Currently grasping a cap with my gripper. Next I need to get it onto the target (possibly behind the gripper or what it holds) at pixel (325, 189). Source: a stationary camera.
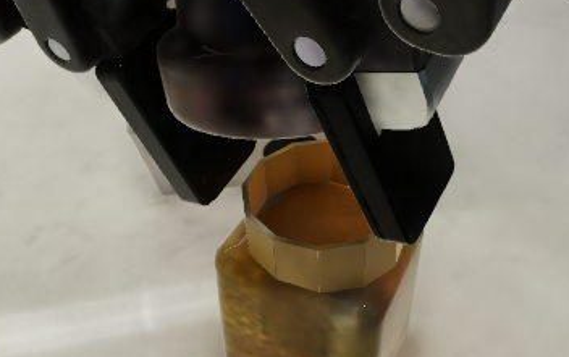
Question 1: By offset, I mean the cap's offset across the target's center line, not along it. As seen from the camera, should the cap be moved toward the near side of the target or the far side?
far

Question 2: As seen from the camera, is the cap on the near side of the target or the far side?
near

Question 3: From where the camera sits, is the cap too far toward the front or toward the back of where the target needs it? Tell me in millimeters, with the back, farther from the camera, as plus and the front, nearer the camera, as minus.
-9 mm

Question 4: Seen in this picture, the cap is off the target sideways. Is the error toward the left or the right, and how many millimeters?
Toward the left, 7 mm

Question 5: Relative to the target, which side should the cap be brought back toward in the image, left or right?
Right

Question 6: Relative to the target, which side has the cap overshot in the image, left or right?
Left

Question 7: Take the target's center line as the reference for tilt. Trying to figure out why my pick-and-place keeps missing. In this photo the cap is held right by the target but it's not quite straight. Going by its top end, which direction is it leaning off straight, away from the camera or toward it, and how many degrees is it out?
Away from the camera, 13.7°

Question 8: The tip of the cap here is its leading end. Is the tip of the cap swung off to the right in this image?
Yes.

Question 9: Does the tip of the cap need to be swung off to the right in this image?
No.

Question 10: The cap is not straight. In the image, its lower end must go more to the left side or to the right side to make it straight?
left
